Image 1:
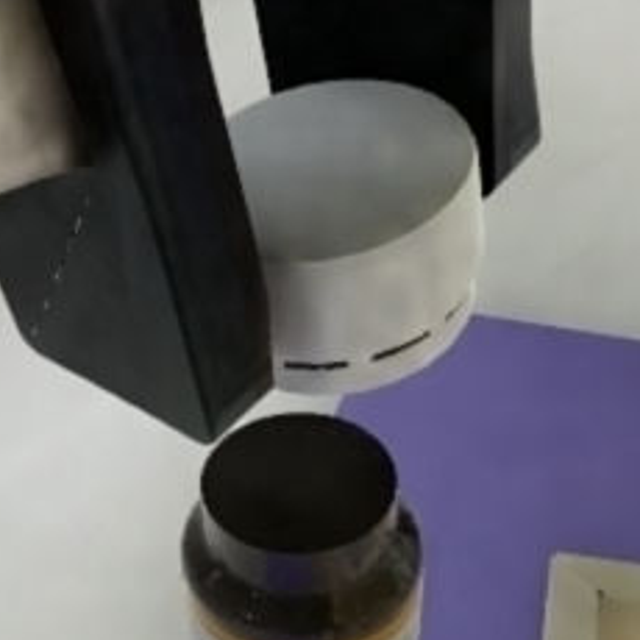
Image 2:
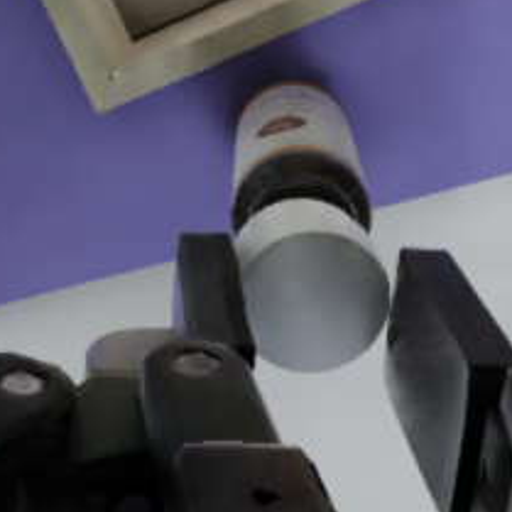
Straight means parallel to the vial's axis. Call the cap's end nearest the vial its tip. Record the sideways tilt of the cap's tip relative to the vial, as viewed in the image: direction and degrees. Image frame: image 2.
Left, 6°
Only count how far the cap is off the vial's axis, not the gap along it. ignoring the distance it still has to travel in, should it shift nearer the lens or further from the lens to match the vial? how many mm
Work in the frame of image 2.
further from the lens, 3.8 mm
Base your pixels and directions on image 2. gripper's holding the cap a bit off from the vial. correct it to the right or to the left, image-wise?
to the right
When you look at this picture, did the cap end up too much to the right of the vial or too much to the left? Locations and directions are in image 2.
left
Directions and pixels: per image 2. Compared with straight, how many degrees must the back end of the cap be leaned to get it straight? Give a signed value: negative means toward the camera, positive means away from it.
-3°
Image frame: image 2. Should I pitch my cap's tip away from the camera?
Yes.
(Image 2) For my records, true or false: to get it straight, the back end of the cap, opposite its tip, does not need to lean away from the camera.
True
